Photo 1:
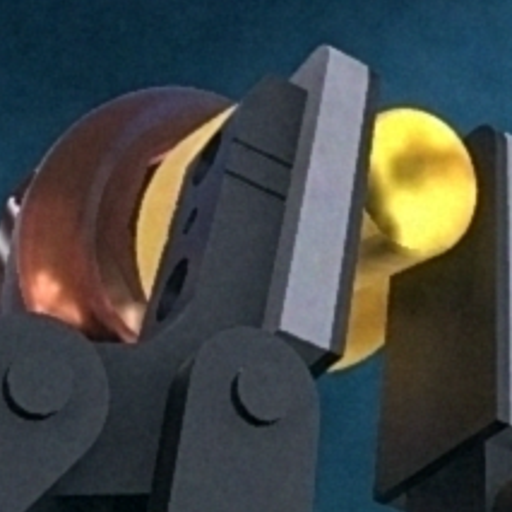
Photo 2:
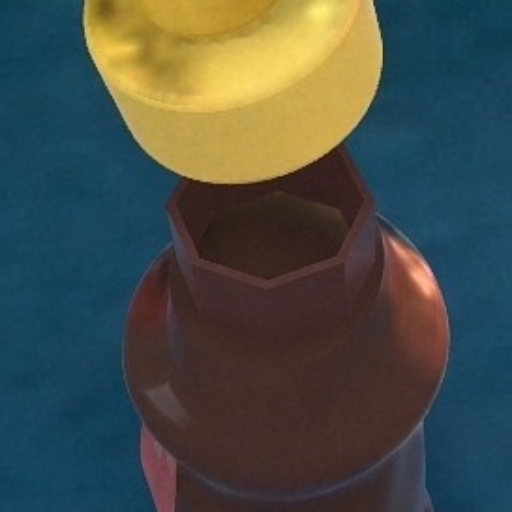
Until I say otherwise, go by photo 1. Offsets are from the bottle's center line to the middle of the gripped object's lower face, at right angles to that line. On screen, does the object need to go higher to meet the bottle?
Yes
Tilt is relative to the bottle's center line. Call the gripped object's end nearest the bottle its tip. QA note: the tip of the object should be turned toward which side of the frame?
Right
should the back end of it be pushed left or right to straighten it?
left
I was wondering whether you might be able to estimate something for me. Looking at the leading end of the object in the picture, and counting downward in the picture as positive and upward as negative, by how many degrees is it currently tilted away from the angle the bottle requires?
+4°
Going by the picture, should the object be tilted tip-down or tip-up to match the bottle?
tip-up
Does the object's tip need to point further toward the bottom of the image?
No
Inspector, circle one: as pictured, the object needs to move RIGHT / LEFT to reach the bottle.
Left
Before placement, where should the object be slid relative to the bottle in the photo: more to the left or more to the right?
It should be slid more to the left.
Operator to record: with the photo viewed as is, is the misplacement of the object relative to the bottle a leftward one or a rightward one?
Rightward
